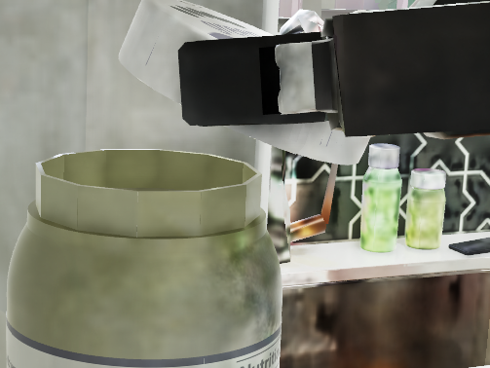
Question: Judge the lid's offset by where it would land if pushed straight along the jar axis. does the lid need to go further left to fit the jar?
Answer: yes

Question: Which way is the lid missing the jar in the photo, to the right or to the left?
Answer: It's missing it to the right.

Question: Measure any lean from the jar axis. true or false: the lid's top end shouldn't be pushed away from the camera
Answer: false

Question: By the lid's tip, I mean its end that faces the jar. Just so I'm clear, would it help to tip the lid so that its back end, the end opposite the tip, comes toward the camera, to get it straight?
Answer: No

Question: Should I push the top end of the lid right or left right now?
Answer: Left

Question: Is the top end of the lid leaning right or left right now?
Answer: Right

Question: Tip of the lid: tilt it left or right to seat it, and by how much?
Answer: Right by 21°

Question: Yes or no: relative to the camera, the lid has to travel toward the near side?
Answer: No

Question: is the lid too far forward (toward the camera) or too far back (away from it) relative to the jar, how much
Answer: too far forward, 14 mm

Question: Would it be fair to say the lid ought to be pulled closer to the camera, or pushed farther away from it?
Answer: pushed
